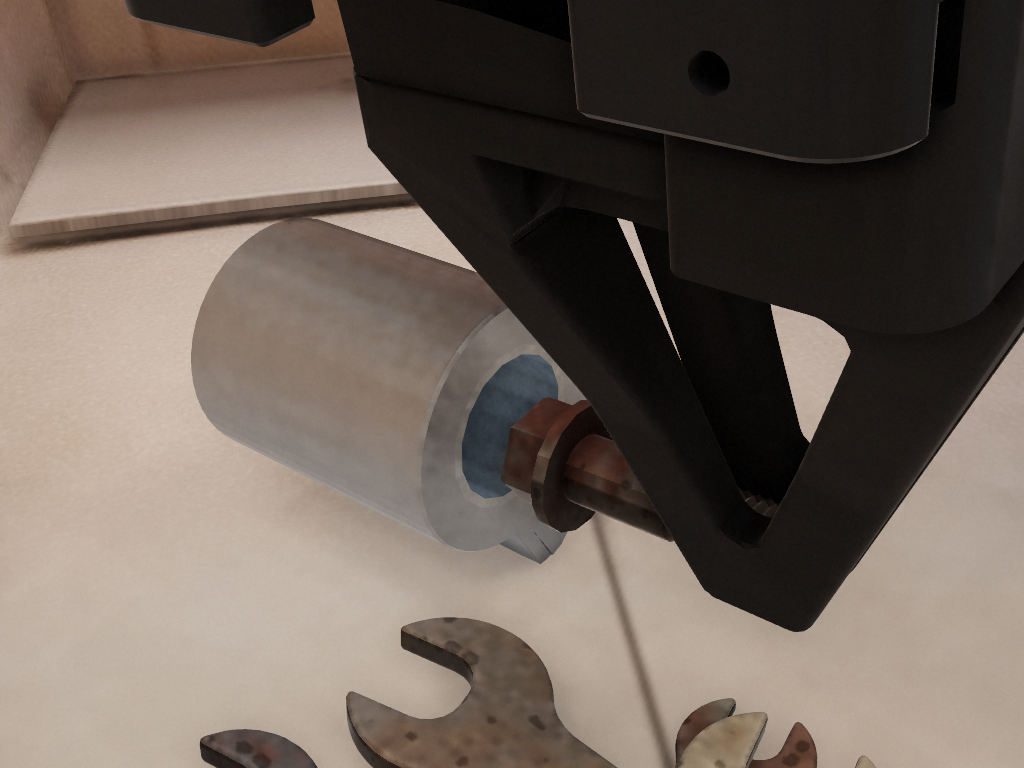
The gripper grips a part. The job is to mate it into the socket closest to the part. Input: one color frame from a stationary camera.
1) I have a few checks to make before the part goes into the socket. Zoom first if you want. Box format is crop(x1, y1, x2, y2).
crop(380, 270, 740, 630)
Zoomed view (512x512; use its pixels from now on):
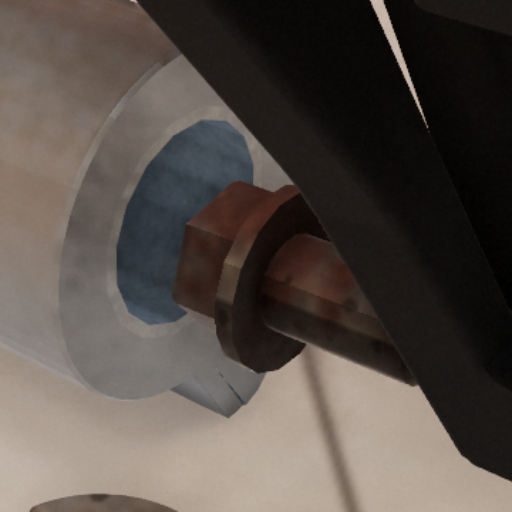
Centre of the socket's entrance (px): (187, 223)
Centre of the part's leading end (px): (217, 253)
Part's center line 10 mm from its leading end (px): (298, 285)
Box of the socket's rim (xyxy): [116, 119, 253, 324]
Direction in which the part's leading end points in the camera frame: [-0.78, -0.28, 0.56]
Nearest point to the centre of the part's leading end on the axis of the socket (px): (241, 245)
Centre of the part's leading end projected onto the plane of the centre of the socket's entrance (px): (163, 231)
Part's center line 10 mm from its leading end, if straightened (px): (297, 287)

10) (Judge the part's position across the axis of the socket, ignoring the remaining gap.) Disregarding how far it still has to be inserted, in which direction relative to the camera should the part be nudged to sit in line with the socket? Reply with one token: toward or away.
away

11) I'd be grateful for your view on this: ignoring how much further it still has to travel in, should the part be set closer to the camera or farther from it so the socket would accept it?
farther
